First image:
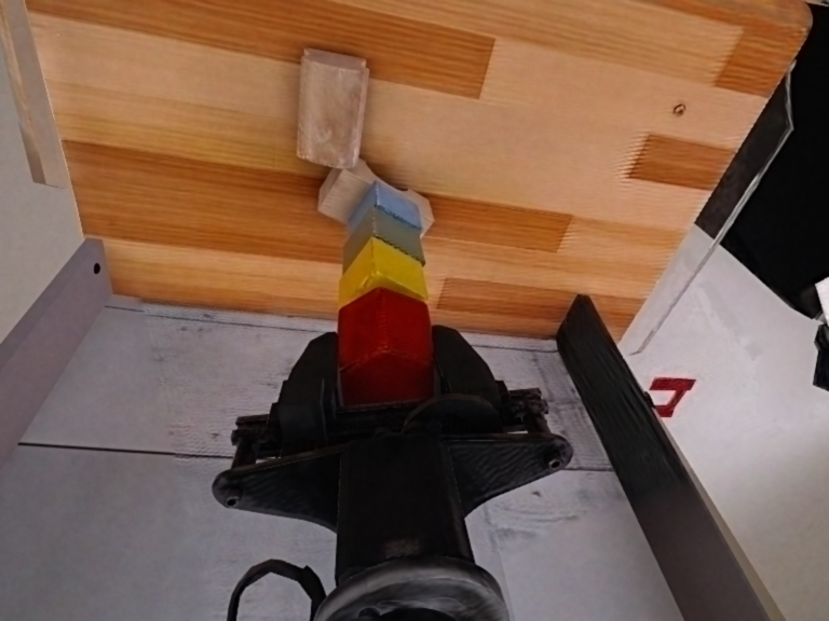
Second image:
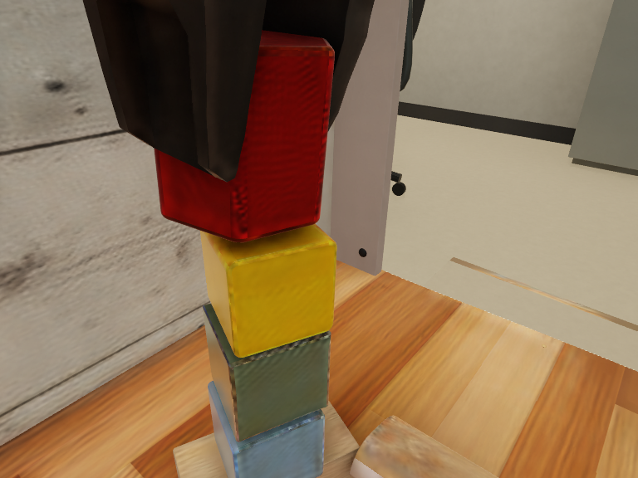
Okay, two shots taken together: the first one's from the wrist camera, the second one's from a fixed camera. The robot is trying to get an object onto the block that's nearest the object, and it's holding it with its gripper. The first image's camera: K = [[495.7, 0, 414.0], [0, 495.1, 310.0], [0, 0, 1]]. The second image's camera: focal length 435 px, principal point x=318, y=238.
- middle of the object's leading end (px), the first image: x=384, y=326
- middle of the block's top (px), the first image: x=383, y=309
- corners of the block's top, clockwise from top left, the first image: x=374, y=270, x=429, y=299, x=390, y=343, x=337, y=318
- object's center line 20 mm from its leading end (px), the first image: x=386, y=356
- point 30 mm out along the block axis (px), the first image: x=387, y=357
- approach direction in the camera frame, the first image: [-0.10, -0.62, 0.78]
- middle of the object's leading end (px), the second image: x=245, y=204
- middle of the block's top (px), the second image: x=264, y=226
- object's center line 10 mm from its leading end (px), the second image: x=245, y=168
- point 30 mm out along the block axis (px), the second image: x=259, y=110
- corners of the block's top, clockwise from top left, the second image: x=199, y=213, x=291, y=198, x=337, y=239, x=228, y=263
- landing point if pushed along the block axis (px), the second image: x=246, y=221
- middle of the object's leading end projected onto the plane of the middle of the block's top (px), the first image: x=384, y=319
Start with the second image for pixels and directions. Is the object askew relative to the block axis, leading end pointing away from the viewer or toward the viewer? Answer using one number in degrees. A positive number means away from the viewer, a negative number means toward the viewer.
2
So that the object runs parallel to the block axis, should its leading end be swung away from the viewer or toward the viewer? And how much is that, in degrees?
2° toward
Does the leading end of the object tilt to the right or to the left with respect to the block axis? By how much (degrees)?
3° left
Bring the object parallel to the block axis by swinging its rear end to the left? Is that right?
yes
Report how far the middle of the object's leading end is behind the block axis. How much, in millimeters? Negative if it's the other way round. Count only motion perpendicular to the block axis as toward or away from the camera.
3.4
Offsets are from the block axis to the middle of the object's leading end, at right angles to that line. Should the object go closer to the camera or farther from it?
Closer
